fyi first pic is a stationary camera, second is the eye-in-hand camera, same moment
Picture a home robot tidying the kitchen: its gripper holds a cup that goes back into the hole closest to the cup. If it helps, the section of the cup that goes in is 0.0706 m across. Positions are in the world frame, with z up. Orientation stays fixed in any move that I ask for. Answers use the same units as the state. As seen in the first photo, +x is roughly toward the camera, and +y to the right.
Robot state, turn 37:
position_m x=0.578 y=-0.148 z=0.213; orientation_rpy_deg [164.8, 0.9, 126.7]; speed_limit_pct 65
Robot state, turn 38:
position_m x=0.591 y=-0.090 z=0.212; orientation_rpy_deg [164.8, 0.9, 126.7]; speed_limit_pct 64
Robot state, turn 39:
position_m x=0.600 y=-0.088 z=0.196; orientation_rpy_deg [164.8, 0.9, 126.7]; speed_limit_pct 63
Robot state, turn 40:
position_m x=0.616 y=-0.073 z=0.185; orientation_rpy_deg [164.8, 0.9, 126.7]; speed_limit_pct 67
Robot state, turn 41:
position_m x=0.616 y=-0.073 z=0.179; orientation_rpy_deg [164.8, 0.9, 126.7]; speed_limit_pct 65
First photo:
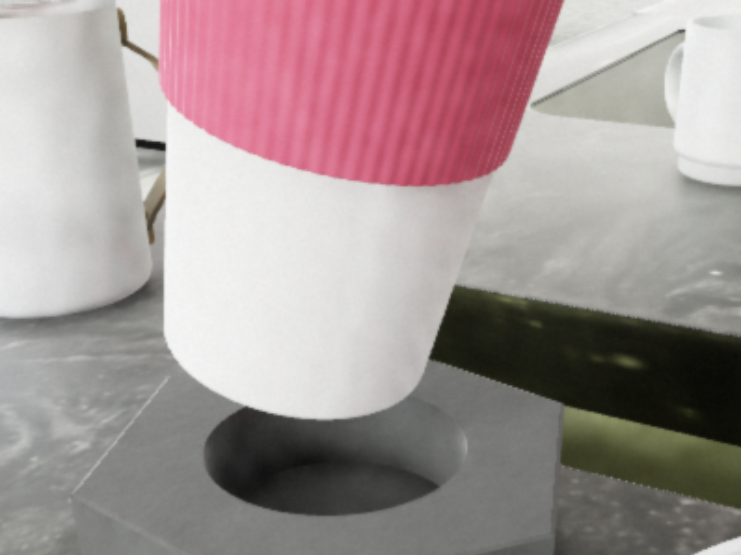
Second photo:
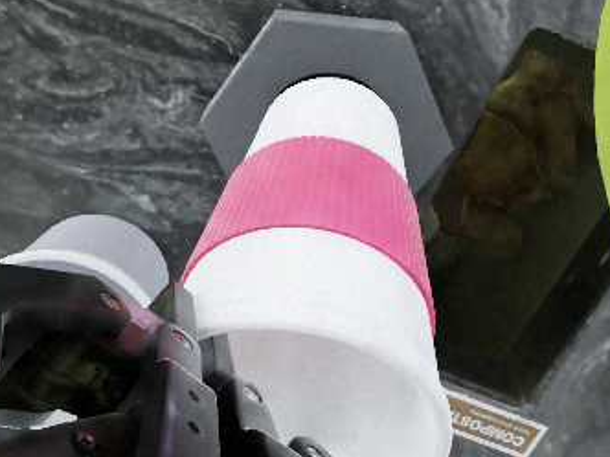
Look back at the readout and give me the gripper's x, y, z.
x=0.616 y=-0.073 z=0.179

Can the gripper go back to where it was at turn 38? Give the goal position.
x=0.591 y=-0.090 z=0.212

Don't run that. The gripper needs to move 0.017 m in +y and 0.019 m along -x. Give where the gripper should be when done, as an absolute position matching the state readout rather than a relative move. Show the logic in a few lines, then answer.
Now at x=0.616 y=-0.073 z=0.179
Move by x=-0.019 y=0.017 z=0.000
x: 0.616 - 0.019 = 0.597
y: -0.073 + 0.017 = -0.056
z: 0.179 + 0.000 = 0.179
Answer: x=0.597 y=-0.056 z=0.179
